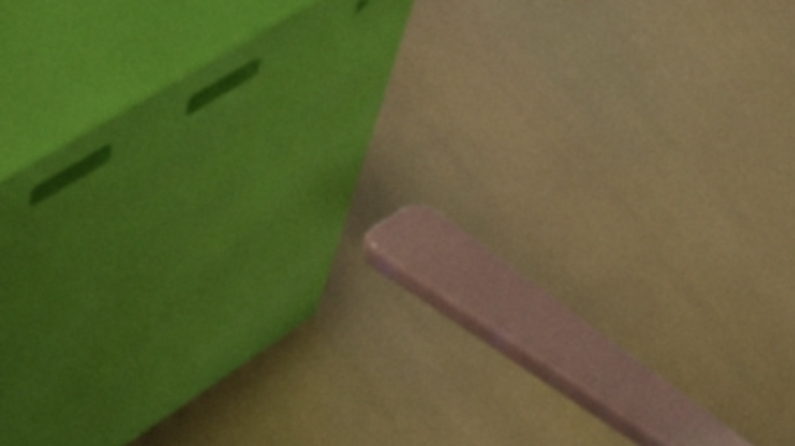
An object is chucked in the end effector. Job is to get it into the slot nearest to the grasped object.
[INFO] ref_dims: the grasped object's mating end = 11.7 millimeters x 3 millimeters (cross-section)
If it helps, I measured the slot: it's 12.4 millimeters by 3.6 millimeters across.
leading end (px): (385, 224)
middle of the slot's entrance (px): (223, 85)
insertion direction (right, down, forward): [-0.71, -0.63, 0.32]
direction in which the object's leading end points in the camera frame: [-0.75, -0.53, 0.39]
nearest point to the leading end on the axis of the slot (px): (389, 233)
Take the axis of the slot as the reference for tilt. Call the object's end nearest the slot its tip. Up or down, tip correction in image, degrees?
Up 6°
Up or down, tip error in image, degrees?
Down 6°
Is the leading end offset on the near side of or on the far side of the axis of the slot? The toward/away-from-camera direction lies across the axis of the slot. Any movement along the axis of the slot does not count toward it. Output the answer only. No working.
near side
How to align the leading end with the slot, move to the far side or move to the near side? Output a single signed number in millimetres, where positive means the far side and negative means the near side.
3.3
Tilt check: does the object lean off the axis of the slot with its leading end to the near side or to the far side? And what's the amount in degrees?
far side, 4 degrees
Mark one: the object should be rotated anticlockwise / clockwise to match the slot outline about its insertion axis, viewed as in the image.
anticlockwise
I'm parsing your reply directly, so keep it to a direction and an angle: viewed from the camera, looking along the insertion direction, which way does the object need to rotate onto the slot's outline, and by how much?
counterclockwise 5°
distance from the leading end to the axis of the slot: 3.4 mm
